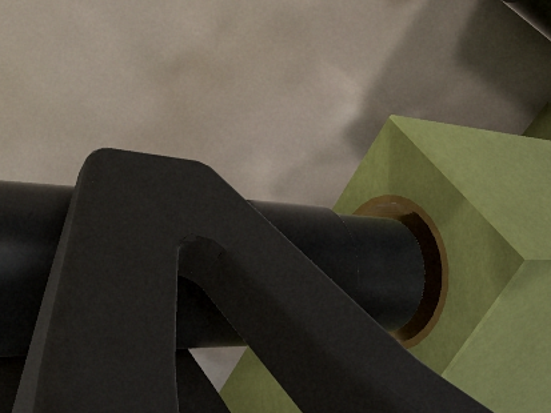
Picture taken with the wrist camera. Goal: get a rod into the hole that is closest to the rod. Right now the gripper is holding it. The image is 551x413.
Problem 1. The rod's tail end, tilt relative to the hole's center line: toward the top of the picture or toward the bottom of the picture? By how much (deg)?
1° up
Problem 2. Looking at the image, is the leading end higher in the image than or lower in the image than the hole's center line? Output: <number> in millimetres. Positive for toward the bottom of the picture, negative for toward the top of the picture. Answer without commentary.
0.3
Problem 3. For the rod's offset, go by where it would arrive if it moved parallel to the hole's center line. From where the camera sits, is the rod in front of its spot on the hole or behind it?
in front
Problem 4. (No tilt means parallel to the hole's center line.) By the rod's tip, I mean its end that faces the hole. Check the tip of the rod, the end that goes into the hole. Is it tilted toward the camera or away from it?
Toward the camera
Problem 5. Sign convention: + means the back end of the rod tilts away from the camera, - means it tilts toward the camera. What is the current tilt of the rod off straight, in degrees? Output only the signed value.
+4
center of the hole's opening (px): (387, 272)
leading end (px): (385, 274)
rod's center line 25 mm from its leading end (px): (232, 271)
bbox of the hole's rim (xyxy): [339, 202, 441, 343]
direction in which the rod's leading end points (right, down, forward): [0.77, 0.14, 0.62]
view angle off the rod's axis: 47°
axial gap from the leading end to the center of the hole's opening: 7.8 mm
